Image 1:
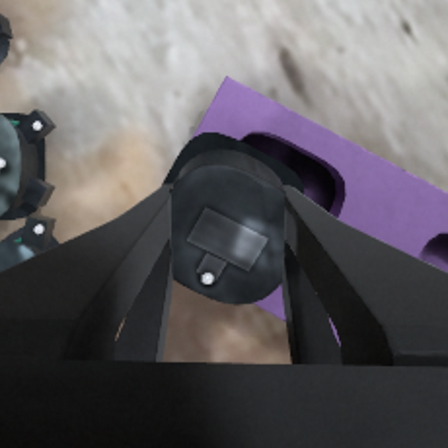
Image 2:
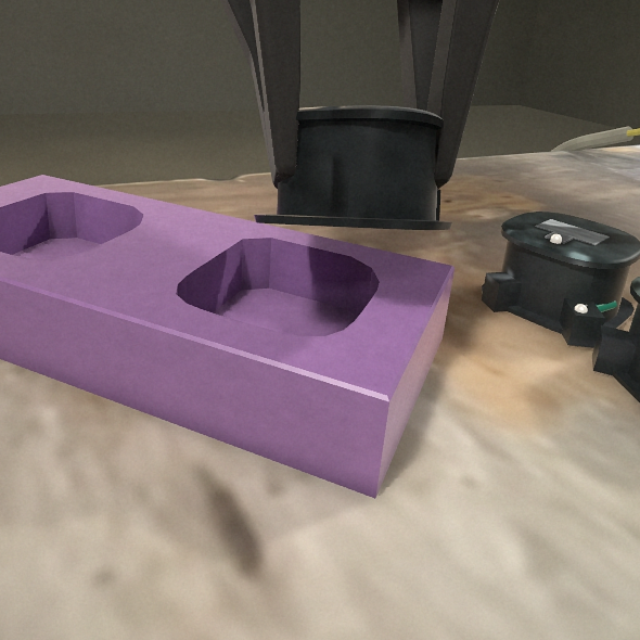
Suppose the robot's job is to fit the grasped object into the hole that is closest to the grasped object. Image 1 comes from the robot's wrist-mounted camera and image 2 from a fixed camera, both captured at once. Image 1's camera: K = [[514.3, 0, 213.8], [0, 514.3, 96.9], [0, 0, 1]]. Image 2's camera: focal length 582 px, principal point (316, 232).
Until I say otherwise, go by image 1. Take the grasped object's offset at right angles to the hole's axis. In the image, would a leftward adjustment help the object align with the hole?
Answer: No
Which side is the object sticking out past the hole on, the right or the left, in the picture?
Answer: left
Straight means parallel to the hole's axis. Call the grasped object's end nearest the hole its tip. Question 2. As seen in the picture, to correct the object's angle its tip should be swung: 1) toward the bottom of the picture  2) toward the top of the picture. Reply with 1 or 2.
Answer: 1
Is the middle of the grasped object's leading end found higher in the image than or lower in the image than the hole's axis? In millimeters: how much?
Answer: Higher, 0.7 mm
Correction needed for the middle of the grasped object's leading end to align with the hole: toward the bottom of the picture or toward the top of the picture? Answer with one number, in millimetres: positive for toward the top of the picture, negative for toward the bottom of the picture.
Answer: -0.7
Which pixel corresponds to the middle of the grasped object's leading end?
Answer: (224, 206)
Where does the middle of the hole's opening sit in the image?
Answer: (272, 205)
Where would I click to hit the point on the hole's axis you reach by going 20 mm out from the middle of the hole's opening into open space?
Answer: (279, 211)
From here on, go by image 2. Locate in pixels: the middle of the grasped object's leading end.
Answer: (358, 225)
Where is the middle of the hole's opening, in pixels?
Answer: (285, 279)
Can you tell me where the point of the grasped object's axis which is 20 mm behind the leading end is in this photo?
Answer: (362, 127)
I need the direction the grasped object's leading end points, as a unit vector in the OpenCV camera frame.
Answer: [-0.04, 1.00, 0.03]
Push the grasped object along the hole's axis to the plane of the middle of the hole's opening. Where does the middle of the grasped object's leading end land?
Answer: (352, 282)
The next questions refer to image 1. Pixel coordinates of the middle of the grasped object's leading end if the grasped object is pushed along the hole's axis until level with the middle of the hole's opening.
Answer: (224, 203)
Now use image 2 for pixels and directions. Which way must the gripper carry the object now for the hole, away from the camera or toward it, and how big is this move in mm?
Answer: Toward the camera, 1.3 mm.
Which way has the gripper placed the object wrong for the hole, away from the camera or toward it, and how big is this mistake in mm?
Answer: Away from the camera, 1.3 mm.
